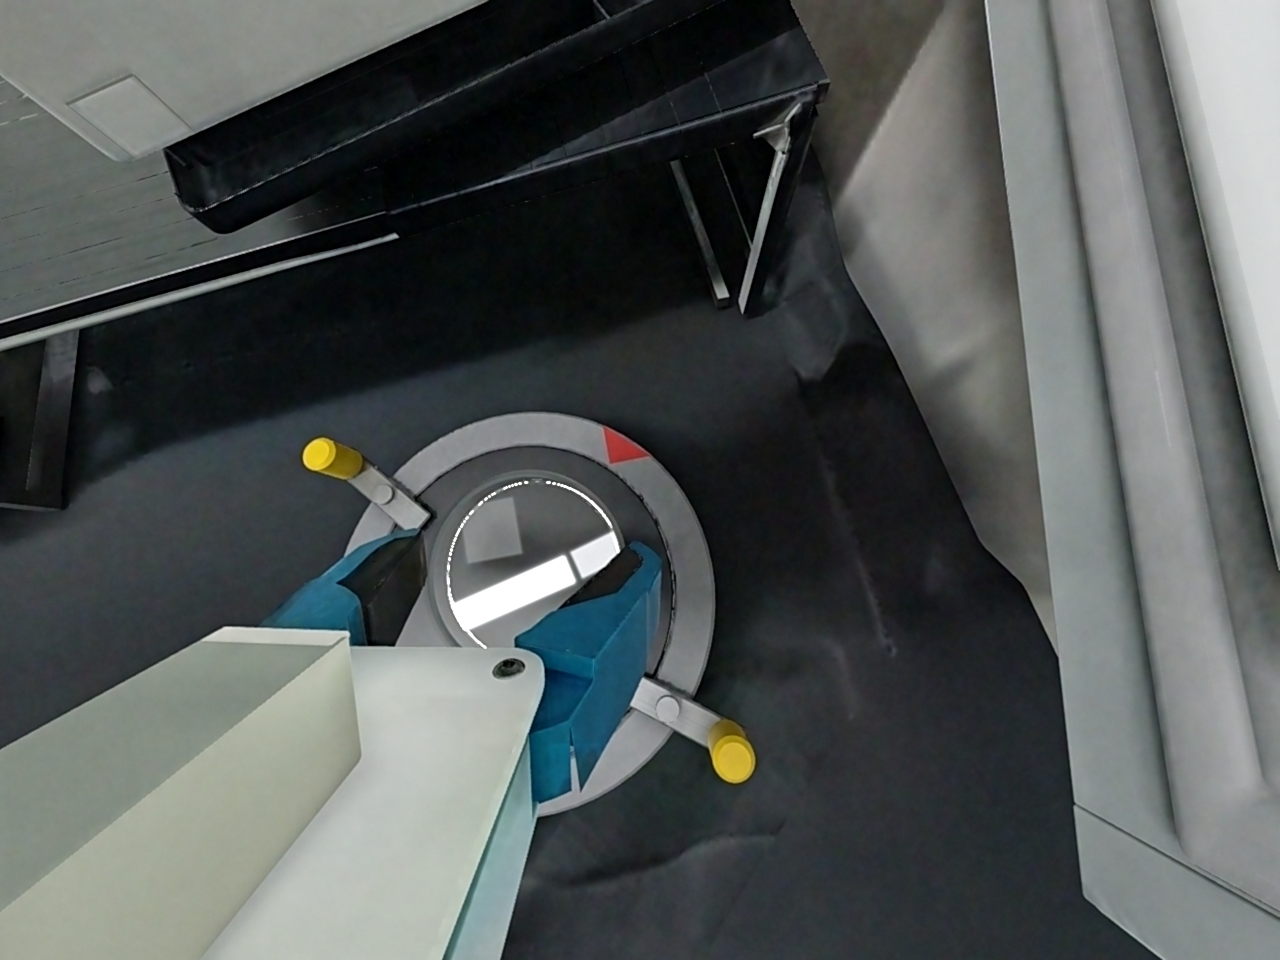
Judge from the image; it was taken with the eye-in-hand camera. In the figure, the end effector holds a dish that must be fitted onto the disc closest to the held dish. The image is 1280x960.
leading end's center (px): (532, 569)
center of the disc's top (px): (519, 592)
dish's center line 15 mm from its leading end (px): (521, 571)
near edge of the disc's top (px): (673, 586)
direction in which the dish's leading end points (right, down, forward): [0.08, 0.14, 0.99]
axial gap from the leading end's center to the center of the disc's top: 28 mm
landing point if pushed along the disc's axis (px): (548, 569)
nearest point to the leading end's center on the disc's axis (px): (499, 594)
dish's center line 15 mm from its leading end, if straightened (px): (522, 568)
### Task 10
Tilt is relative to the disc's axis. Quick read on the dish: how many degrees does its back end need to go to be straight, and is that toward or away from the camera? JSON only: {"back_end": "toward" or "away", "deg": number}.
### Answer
{"back_end": "toward", "deg": 2}
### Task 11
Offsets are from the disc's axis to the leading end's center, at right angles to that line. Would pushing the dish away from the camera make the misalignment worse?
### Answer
No
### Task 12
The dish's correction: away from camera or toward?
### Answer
Away from the camera.
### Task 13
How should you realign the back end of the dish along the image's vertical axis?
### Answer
Tilt it up
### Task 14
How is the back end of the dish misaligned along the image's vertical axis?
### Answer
Tilted down
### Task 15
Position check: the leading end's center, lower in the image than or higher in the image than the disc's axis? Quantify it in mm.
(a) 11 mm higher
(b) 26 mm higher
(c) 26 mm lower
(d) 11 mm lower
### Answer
a
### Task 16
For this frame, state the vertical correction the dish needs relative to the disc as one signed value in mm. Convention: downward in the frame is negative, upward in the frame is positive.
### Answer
-11 mm
